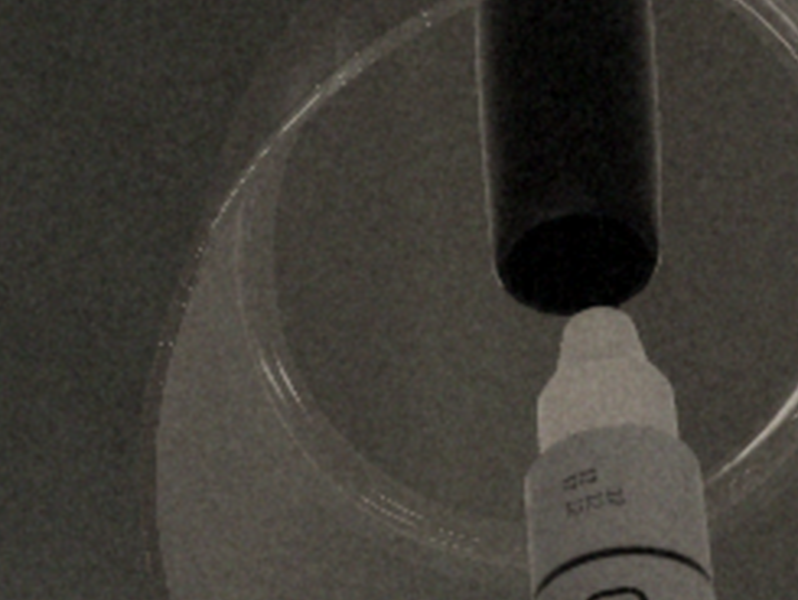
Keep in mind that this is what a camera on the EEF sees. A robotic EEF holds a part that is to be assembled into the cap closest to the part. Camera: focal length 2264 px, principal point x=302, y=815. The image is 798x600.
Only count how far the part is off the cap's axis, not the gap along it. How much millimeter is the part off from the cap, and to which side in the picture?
1.5 mm to the right
